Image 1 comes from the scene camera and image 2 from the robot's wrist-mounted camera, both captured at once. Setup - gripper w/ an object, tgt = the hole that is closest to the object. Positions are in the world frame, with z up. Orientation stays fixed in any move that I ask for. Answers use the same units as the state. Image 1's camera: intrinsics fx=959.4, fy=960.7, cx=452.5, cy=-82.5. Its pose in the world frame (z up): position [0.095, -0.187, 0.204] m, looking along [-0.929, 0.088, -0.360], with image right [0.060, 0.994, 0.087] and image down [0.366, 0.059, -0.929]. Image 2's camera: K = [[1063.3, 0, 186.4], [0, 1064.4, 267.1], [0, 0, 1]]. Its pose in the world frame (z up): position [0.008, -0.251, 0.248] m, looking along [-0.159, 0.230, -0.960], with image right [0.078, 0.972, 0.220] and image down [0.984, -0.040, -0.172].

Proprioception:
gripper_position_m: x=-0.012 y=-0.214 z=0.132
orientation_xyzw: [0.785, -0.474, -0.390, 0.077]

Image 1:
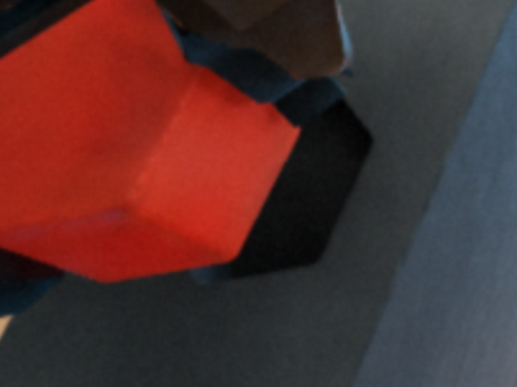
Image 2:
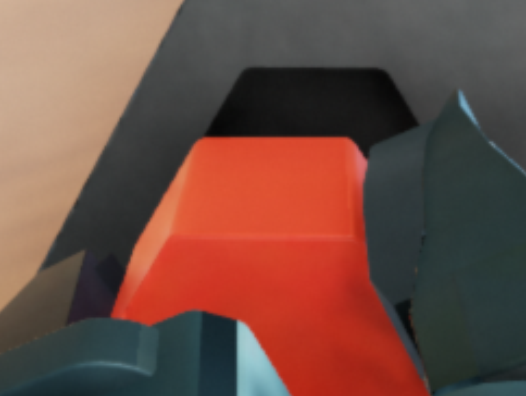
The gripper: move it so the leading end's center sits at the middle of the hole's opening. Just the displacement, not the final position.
x=-0.011 y=0.009 z=-0.010

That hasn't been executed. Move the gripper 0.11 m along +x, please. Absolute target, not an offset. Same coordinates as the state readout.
x=0.098 y=-0.214 z=0.132

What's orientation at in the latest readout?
[0.785, -0.474, -0.390, 0.077]
